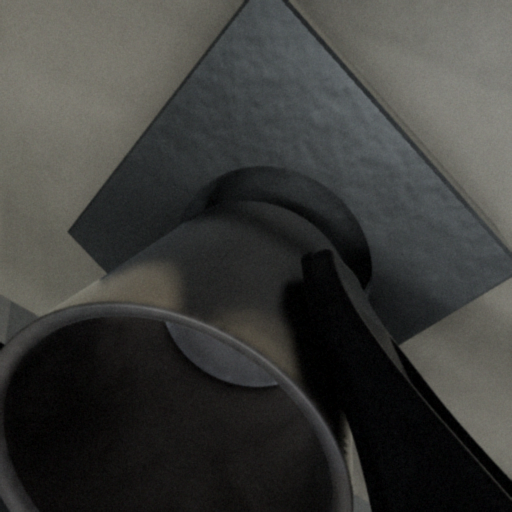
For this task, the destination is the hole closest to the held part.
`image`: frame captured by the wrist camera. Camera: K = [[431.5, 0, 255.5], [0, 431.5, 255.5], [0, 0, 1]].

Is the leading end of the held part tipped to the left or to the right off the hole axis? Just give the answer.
Left
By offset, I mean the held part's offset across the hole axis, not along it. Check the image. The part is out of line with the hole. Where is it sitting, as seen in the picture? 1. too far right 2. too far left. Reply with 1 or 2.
2
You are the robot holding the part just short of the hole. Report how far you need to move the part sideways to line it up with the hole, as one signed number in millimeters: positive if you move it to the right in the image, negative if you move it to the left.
+4.5 mm
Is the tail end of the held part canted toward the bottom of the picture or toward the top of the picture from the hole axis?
Up
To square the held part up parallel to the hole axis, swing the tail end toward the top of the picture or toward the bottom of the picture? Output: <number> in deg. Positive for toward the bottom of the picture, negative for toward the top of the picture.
2
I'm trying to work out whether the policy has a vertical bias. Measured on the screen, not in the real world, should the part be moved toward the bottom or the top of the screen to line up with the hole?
Top
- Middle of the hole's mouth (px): [266, 268]
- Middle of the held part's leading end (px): [250, 299]
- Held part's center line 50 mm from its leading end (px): [204, 384]
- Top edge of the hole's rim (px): [267, 166]
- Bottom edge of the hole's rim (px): [265, 355]
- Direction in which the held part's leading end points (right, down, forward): [0.21, -0.31, 0.93]
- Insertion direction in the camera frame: [0.30, -0.34, 0.89]
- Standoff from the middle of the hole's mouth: 4.6 mm
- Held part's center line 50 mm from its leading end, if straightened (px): [186, 388]
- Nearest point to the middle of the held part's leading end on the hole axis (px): [262, 274]
